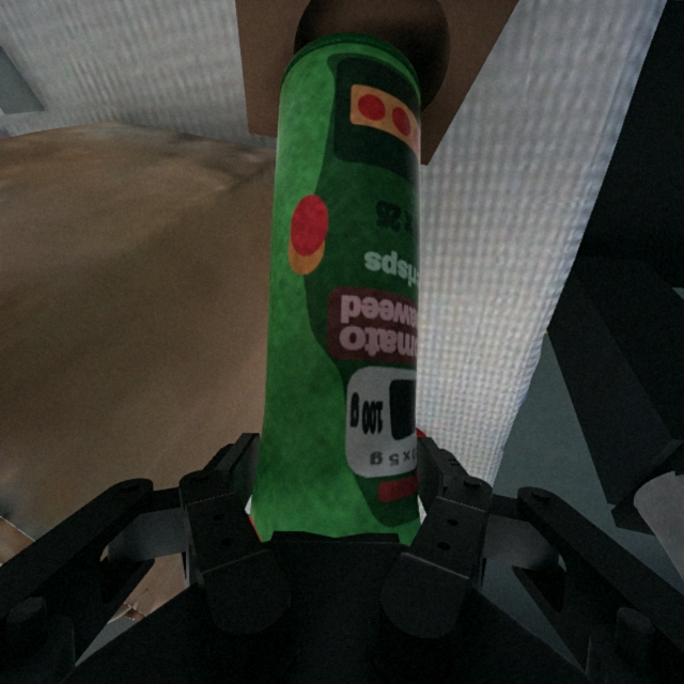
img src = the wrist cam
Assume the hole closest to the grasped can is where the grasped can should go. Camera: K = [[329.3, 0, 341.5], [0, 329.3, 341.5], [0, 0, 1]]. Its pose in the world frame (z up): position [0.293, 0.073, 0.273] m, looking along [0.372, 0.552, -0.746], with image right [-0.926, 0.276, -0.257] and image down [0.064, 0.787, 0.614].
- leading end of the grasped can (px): (350, 103)
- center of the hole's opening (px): (370, 68)
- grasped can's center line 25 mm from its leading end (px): (348, 149)
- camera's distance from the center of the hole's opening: 19.7 cm
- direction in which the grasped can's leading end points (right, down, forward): [0.04, -0.99, 0.14]
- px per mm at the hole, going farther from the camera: 2.3
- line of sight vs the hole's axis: 35°
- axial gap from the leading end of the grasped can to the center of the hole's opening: 5.6 mm
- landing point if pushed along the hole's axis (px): (350, 94)
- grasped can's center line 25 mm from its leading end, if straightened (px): (348, 143)
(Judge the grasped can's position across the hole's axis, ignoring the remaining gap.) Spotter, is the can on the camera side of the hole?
No
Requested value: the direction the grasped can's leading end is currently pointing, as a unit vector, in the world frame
[-0.05, -0.69, -0.72]
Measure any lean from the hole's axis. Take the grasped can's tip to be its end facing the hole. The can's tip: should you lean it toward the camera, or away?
away
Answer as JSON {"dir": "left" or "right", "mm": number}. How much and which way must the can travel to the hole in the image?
{"dir": "right", "mm": 9.0}
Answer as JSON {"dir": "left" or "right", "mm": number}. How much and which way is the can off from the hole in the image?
{"dir": "left", "mm": 9.0}
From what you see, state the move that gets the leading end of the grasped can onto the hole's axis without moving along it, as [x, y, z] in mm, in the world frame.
[-12.7, -6.5, 4.8]
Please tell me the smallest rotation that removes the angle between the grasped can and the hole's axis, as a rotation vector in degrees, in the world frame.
[7, -2, 2]
